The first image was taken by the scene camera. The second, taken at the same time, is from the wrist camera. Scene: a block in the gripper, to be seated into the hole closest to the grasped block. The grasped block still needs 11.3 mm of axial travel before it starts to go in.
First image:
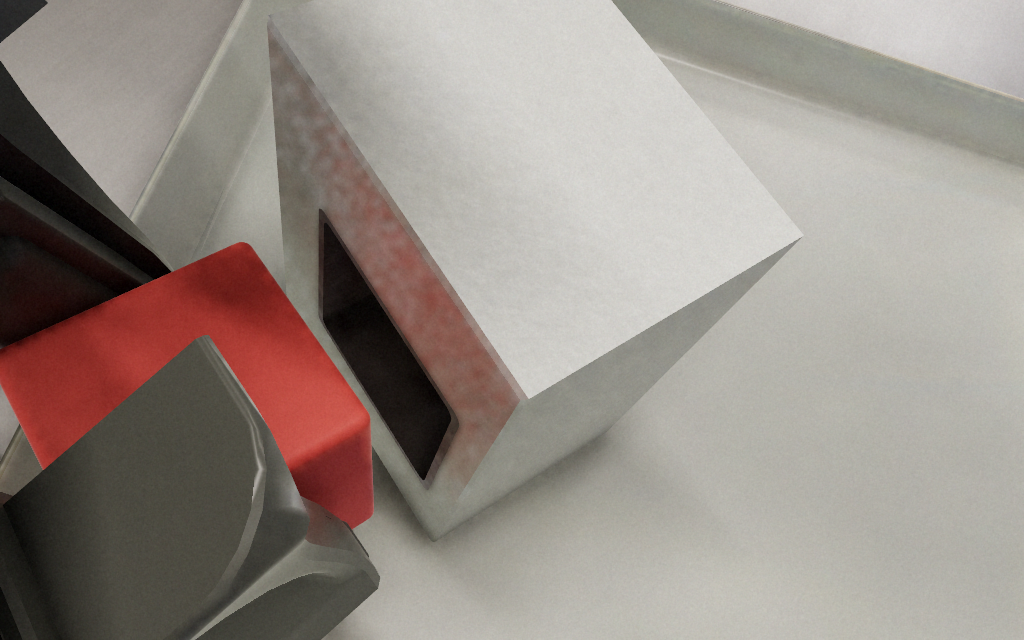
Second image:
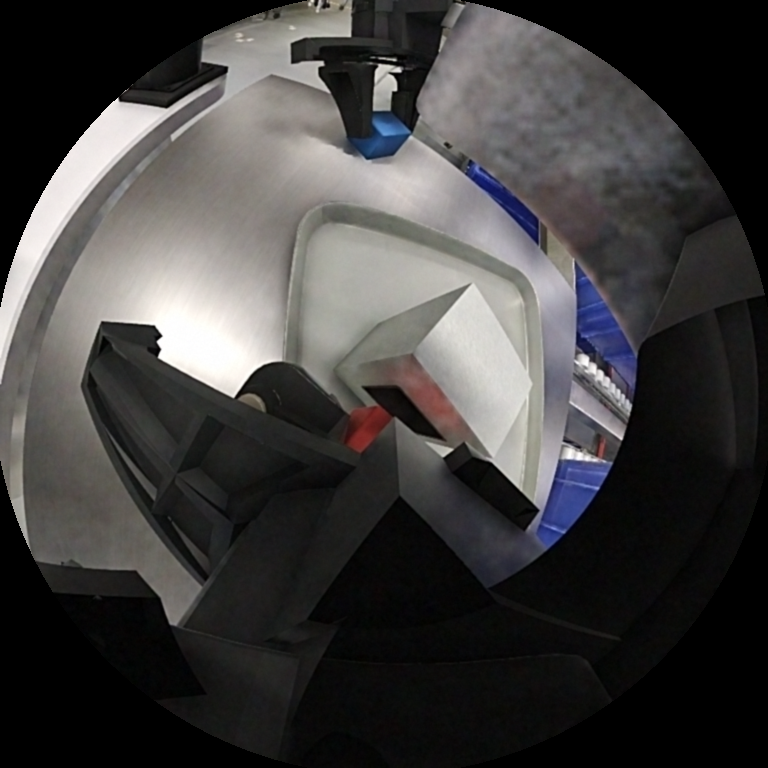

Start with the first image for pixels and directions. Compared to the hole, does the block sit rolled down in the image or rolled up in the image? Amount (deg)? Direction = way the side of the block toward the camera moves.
up, 9.0°

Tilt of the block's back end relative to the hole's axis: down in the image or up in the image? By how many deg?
down, 0.8°

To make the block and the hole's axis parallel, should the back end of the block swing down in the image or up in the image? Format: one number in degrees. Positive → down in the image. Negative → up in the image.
-0.8

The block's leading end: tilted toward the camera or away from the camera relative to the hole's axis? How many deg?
away, 1.0°

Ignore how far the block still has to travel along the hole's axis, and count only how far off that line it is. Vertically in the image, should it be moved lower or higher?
Lower

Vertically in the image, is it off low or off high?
High

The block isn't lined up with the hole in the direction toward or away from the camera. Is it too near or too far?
Too near
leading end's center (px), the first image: (316, 384)
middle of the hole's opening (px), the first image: (378, 362)
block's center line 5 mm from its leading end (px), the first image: (287, 399)
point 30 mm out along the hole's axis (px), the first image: (208, 451)
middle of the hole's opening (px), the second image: (401, 412)
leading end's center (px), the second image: (391, 429)
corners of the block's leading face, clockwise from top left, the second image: (354, 407), (378, 403), (435, 454), (400, 448)
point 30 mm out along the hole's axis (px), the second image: (364, 457)
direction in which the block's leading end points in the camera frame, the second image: [0.60, -0.72, 0.34]
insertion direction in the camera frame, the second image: [0.62, -0.71, 0.33]
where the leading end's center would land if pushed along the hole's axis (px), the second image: (405, 412)
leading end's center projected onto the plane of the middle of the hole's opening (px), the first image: (378, 351)
